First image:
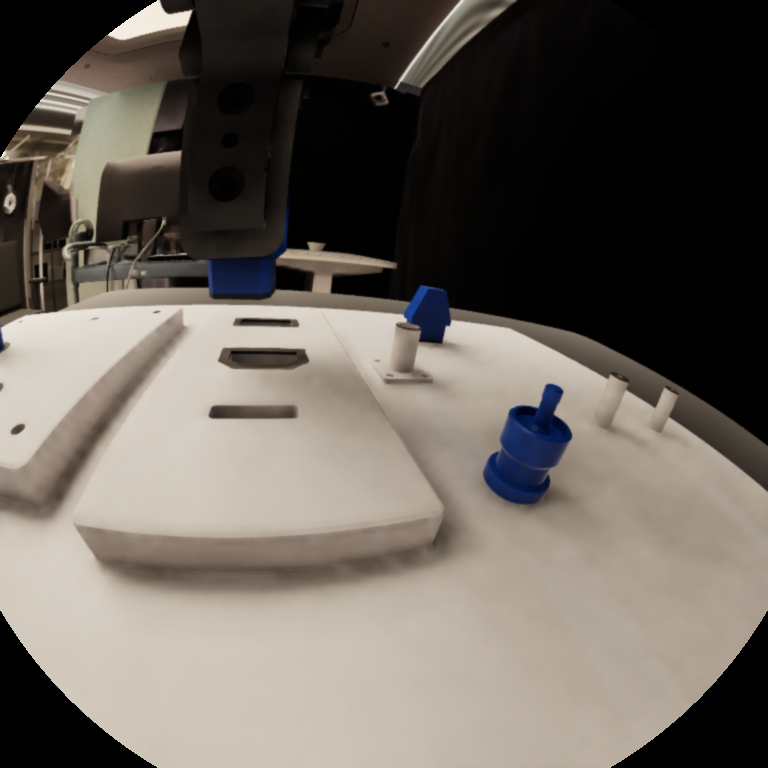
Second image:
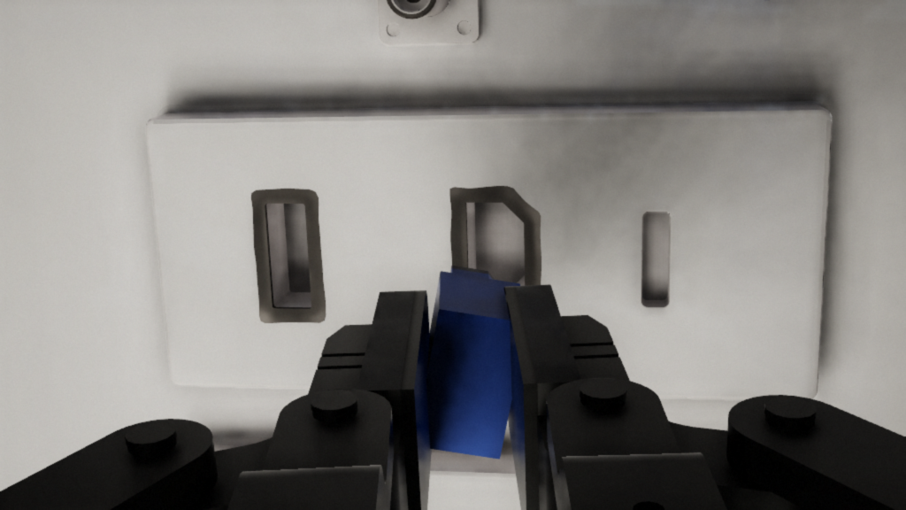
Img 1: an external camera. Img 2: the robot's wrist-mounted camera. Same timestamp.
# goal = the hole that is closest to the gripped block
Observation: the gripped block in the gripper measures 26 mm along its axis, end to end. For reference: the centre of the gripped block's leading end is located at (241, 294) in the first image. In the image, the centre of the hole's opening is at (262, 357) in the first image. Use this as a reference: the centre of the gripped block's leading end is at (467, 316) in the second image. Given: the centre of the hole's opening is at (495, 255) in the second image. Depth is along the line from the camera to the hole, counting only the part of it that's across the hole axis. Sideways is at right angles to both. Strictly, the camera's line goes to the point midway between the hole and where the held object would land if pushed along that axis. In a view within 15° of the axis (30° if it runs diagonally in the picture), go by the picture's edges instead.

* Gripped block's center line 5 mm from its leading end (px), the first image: (240, 275)
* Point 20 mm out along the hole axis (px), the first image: (265, 279)
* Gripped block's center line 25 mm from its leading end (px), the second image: (469, 382)
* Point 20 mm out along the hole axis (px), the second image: (481, 286)
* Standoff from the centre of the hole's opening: 16 mm
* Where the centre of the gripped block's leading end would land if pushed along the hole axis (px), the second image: (479, 290)
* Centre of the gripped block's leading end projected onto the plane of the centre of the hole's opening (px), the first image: (240, 353)
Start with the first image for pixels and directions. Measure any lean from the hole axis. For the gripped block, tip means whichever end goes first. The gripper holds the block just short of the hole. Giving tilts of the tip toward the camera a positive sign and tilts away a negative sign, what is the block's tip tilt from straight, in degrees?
-8°
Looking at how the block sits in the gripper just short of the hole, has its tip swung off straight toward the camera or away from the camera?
Its tip has swung 8° away from the camera.
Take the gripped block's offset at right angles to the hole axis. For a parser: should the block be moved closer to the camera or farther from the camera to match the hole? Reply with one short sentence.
It should be moved closer to the camera.
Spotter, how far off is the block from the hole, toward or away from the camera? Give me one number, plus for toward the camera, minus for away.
-3 mm
